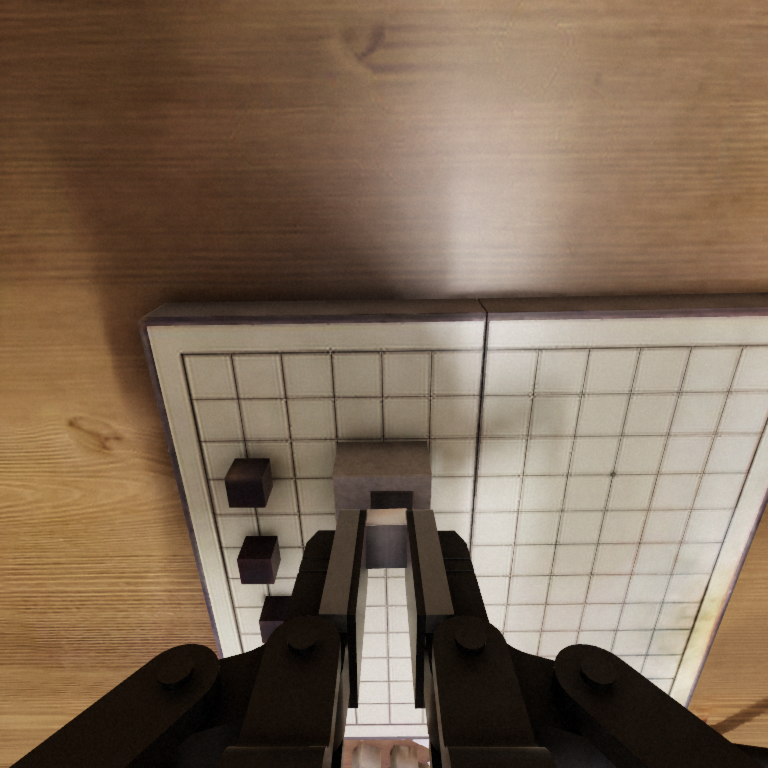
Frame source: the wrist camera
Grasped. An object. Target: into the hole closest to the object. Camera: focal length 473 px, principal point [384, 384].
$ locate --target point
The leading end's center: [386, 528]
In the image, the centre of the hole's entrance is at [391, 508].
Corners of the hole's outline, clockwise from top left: [369, 491], [414, 490], [413, 525], [370, 526]
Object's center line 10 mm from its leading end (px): [386, 545]
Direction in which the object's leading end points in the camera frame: [0.01, -0.11, 0.99]
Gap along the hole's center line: 7.7 mm
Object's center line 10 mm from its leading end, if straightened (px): [386, 557]
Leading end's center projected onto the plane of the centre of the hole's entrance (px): [386, 509]
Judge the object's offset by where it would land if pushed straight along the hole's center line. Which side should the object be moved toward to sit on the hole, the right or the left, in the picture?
right
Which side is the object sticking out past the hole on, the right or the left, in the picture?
left
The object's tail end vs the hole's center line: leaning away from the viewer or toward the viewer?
Toward
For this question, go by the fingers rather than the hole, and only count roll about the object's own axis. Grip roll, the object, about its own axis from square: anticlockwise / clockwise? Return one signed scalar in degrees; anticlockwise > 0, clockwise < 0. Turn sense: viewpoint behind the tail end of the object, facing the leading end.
2
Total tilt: 18 deg
